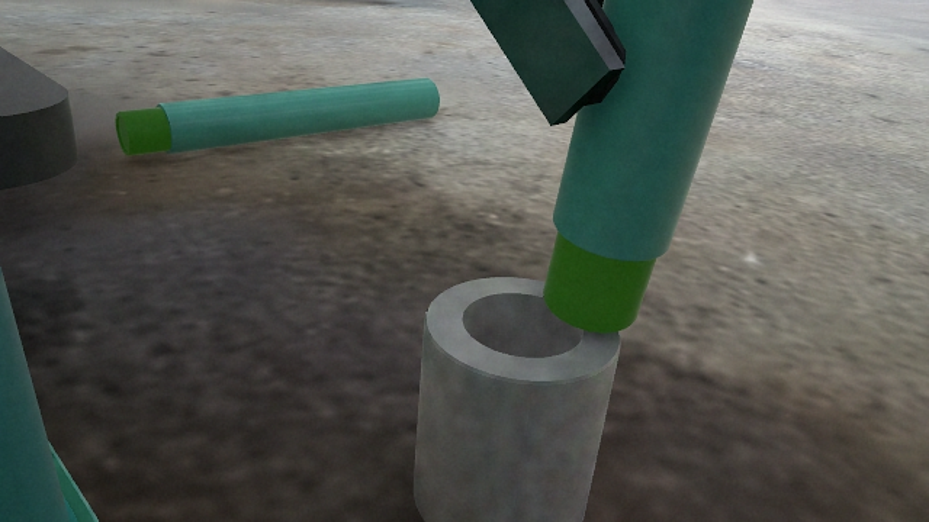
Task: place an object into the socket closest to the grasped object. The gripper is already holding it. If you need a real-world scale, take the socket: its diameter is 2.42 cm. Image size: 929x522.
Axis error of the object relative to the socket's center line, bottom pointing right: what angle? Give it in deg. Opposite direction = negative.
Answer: -5
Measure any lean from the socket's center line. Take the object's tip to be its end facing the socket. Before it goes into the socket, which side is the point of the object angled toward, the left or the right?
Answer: It's angled toward the left.
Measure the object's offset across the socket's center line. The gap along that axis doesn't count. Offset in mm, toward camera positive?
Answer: -9.9 mm
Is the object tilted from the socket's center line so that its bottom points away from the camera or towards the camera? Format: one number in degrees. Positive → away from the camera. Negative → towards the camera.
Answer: 3
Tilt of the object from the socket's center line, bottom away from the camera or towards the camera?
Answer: away
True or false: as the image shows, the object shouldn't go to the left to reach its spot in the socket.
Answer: False
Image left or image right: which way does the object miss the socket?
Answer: Image right
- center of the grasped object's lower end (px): [589, 305]
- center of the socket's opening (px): [522, 323]
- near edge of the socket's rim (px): [514, 356]
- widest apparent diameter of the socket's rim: 122 px
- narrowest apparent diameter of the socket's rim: 63 px
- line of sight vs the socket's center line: 59°
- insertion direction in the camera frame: [-0.08, 0.89, 0.45]
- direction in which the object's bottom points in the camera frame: [-0.15, 0.85, 0.51]
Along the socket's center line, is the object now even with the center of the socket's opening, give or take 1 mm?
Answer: yes
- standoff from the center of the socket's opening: 1.0 mm
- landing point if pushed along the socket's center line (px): [588, 309]
